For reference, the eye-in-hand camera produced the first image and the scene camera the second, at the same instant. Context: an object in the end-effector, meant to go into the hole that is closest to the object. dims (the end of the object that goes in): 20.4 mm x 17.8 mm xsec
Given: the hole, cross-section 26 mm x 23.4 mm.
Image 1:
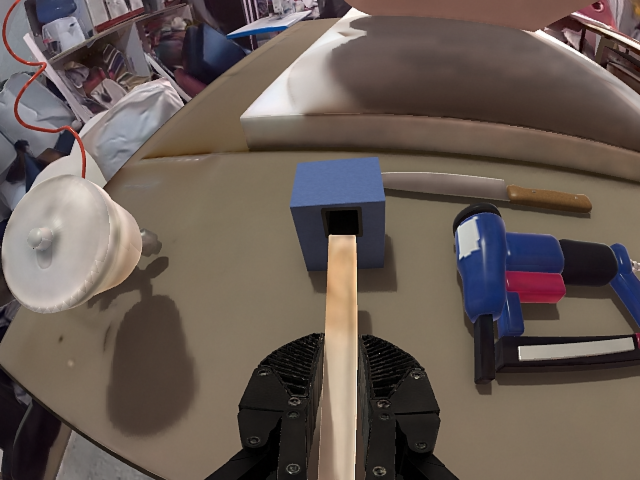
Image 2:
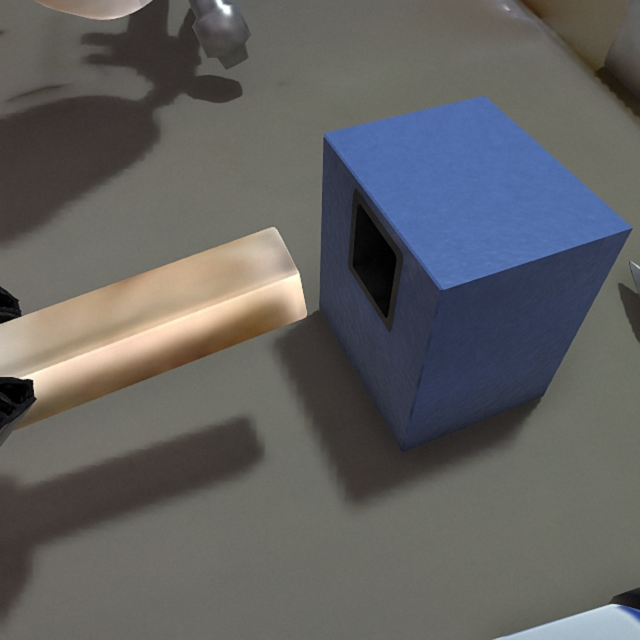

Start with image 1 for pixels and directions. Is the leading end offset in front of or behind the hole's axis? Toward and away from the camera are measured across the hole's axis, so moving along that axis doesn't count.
in front
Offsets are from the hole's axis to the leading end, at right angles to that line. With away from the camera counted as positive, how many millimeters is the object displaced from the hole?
-6.1 mm
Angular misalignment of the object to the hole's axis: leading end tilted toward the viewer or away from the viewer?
toward
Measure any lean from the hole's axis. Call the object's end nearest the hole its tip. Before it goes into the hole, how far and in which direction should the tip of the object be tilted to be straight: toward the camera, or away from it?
8° away from the camera
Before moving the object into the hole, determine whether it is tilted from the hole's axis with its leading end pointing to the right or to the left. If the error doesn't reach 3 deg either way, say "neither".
neither
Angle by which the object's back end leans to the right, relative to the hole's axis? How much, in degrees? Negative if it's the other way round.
-1
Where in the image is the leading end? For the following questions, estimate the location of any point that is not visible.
(342, 242)
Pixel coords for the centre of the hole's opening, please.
(342, 223)
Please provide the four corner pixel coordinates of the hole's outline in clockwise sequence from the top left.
(324, 211), (357, 209), (359, 234), (328, 235)
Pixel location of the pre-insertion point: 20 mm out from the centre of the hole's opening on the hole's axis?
(342, 243)
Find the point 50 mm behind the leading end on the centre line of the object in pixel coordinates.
(341, 312)
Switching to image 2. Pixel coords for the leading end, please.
(292, 271)
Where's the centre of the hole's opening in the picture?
(372, 261)
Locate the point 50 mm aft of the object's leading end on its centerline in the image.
(108, 342)
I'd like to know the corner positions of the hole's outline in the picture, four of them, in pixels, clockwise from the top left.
(357, 200), (397, 255), (387, 320), (352, 266)
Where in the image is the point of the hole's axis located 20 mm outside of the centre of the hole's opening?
(307, 281)
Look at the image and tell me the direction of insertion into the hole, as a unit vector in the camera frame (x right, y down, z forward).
[0.92, -0.30, 0.27]
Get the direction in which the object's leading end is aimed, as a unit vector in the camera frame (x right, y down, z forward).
[0.92, -0.37, 0.15]
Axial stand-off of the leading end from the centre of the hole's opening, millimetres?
24.5 mm
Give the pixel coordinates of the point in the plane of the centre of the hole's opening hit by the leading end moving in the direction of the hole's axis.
(375, 247)
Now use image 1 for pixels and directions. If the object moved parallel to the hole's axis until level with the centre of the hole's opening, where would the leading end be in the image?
(342, 217)
